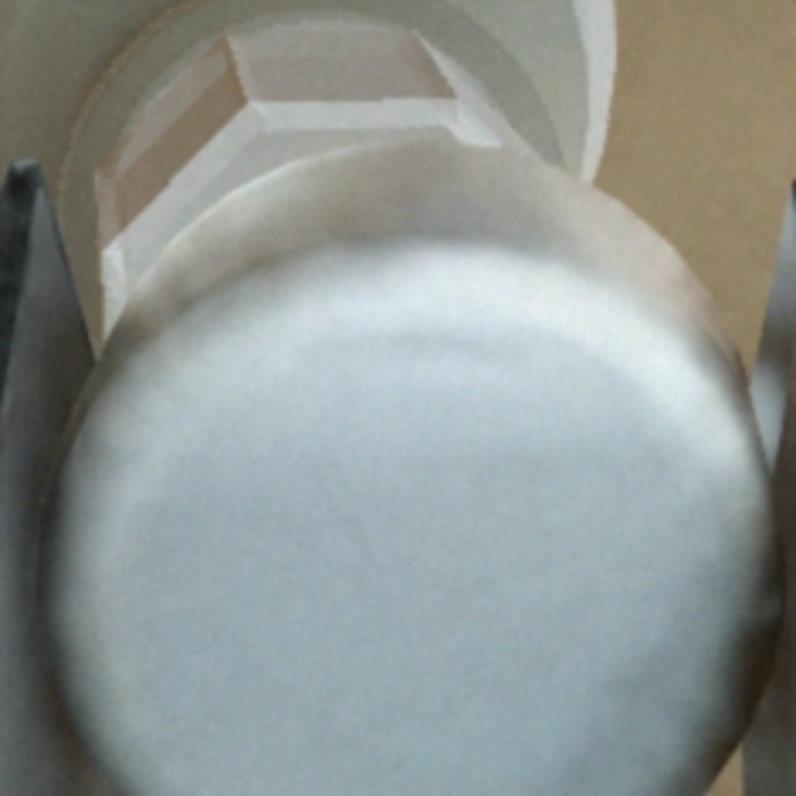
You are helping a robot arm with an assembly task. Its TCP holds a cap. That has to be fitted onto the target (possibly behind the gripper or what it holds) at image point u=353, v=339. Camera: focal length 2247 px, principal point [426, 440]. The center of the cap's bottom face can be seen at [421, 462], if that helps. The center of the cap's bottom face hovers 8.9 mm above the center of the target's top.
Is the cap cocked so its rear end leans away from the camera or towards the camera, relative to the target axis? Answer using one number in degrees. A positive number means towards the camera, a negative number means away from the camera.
7
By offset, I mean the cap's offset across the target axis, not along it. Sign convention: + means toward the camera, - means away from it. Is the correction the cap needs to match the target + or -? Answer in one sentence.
The correction is +.
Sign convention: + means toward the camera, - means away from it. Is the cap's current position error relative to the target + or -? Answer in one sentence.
The error is -.
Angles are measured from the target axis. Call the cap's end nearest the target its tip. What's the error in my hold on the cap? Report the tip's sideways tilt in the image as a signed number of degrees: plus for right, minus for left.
9°
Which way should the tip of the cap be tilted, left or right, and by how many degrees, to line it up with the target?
Left, 9 degrees
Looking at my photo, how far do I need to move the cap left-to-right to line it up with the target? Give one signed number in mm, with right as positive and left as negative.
-1.1 mm
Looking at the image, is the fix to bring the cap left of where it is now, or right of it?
The fix is to bring it left.
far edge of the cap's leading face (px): [519, 745]
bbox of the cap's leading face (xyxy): [92, 135, 755, 756]
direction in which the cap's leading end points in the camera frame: [0.03, -0.35, 0.94]
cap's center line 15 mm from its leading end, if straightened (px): [476, 605]
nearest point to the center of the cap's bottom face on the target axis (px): [377, 405]
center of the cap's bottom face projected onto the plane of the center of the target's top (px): [395, 393]
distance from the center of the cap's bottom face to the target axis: 3.8 mm
